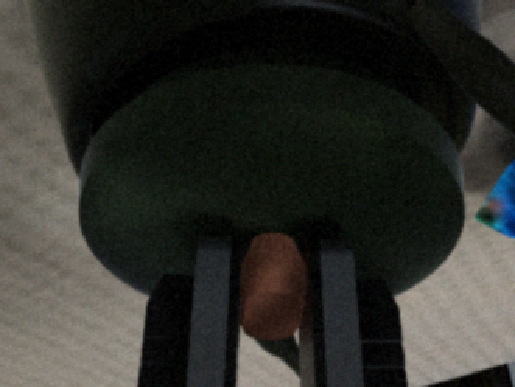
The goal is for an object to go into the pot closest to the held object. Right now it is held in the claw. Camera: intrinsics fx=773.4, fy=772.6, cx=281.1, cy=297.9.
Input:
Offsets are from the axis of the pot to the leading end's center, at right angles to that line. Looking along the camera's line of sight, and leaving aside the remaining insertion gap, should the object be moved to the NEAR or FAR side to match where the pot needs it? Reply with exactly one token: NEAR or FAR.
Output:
FAR
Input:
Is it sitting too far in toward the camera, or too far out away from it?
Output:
Too far in toward the camera
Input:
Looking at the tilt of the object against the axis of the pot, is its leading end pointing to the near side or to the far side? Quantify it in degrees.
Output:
Far side, 0.4°
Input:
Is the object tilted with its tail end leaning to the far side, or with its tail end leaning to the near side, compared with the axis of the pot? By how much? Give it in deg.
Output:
Near side, 0.4°
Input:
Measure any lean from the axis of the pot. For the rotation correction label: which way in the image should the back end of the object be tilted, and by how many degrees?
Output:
Right, 5.6°
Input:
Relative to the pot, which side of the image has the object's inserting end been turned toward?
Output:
Right
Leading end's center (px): (272, 166)
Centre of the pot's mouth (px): (275, 157)
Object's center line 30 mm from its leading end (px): (272, 312)
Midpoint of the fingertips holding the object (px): (271, 306)
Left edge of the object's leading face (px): (120, 174)
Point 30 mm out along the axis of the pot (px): (293, 294)
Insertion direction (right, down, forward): [-0.10, -0.87, 0.48]
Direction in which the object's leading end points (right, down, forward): [-0.01, -0.88, 0.48]
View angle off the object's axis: 51.5°
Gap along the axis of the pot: 5.4 mm
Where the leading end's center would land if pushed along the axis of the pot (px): (269, 143)
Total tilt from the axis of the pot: 5.6°
